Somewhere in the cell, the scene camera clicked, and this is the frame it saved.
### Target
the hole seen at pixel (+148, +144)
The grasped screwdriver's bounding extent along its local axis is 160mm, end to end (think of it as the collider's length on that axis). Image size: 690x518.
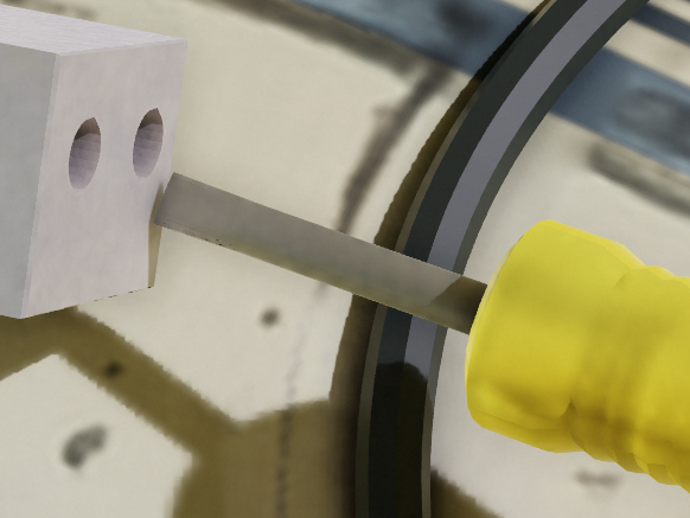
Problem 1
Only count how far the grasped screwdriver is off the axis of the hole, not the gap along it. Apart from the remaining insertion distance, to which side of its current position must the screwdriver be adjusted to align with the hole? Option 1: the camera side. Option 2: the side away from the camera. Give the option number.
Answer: 1
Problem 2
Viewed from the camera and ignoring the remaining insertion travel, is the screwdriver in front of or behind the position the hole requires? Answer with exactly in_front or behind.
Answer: behind
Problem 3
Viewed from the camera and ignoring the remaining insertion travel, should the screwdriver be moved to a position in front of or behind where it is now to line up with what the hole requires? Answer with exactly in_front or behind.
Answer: in_front
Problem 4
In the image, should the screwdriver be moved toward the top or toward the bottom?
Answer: Top
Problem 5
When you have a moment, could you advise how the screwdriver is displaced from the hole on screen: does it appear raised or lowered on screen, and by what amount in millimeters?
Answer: Lowered, 6 mm
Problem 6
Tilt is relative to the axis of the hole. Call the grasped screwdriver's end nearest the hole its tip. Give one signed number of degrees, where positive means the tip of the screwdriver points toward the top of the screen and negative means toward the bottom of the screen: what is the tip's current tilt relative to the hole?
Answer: 7
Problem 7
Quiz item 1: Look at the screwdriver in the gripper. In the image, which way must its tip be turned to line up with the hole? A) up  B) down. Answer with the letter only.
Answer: B
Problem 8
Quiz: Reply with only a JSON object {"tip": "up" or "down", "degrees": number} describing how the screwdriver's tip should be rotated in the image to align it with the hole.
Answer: {"tip": "down", "degrees": 7}
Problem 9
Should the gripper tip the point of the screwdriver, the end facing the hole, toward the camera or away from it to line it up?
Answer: Toward the camera
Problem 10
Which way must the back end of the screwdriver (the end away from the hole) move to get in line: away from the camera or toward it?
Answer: Away from the camera
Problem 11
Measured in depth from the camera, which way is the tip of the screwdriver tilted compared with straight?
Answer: Away from the camera
